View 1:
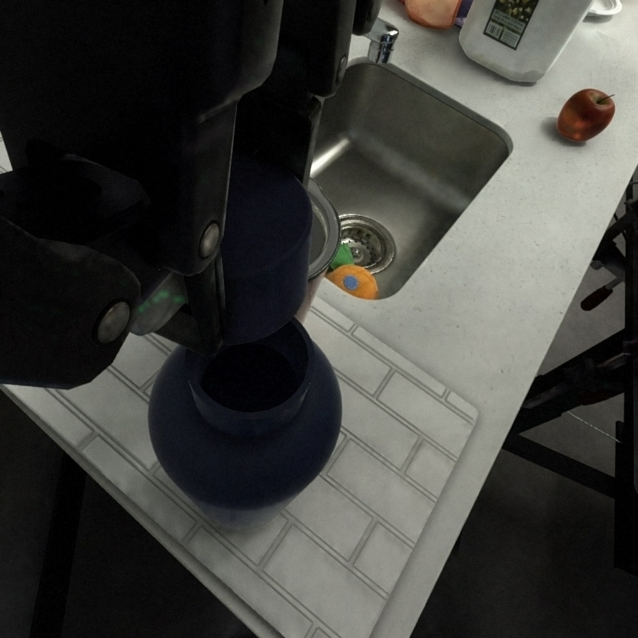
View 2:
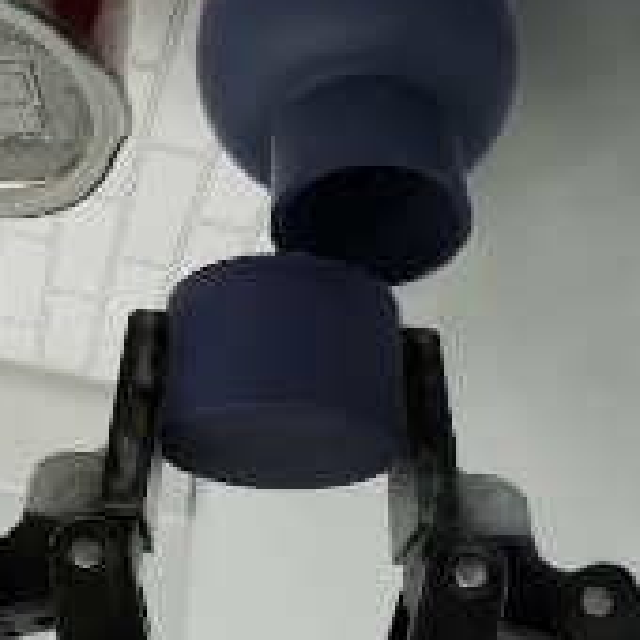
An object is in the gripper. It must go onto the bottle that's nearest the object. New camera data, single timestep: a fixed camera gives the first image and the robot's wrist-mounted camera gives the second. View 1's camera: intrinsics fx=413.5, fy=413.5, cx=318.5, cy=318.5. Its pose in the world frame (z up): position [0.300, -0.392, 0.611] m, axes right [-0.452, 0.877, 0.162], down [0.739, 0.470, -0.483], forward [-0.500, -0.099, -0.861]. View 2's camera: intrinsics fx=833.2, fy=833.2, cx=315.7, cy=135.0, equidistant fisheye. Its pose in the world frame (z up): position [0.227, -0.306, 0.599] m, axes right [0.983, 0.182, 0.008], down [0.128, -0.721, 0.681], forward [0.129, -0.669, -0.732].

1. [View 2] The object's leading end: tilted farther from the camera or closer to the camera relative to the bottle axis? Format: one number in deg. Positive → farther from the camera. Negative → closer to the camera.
-5.8
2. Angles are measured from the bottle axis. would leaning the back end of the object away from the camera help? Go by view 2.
no
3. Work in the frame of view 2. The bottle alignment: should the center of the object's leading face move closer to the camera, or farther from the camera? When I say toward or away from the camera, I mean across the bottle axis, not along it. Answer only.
Closer
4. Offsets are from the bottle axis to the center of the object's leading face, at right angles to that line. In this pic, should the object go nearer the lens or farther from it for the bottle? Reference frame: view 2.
Nearer
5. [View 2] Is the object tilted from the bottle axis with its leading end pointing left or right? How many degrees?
Right, 1.2 degrees
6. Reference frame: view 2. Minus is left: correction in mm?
16 mm
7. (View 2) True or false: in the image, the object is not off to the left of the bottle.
False
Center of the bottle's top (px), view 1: (251, 356)
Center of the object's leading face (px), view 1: (232, 280)
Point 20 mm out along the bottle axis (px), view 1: (253, 322)
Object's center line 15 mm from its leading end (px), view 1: (226, 244)
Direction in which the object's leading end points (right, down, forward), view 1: [-0.07, 0.53, 0.85]
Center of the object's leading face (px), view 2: (283, 313)
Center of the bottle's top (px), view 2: (371, 229)
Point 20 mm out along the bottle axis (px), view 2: (377, 321)
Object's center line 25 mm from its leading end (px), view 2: (279, 442)
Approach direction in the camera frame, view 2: [-0.01, -0.68, 0.73]
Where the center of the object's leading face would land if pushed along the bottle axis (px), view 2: (284, 271)
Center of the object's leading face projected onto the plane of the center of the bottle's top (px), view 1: (233, 298)
